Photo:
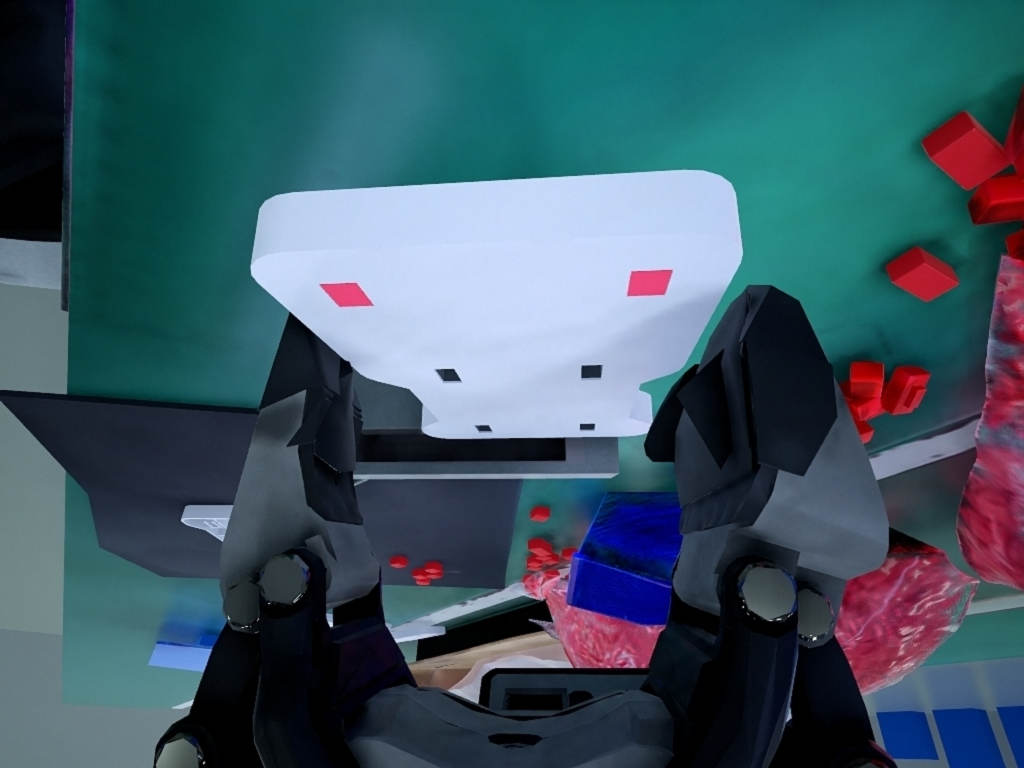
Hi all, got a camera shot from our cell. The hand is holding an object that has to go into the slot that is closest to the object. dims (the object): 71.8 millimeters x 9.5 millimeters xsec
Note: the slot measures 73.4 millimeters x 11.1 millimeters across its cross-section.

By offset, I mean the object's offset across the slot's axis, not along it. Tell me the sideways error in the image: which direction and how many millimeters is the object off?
Right, 27.5 mm
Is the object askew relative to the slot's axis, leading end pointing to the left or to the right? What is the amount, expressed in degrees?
Right, 2°
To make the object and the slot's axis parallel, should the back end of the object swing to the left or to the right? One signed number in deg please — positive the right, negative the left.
2
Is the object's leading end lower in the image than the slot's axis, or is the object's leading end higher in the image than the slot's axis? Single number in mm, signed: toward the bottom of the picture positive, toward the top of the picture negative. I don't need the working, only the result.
-6.6
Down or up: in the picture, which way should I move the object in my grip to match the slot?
down
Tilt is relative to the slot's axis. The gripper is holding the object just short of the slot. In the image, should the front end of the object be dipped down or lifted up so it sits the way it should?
up
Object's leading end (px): (537, 423)
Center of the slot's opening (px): (456, 444)
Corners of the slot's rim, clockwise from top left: (351, 429), (565, 427), (566, 460), (349, 462)
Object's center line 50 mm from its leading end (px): (525, 377)
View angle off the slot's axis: 11°
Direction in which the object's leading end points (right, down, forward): [0.10, 0.29, 0.95]
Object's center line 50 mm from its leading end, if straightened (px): (531, 396)
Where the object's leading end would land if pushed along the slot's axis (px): (538, 424)
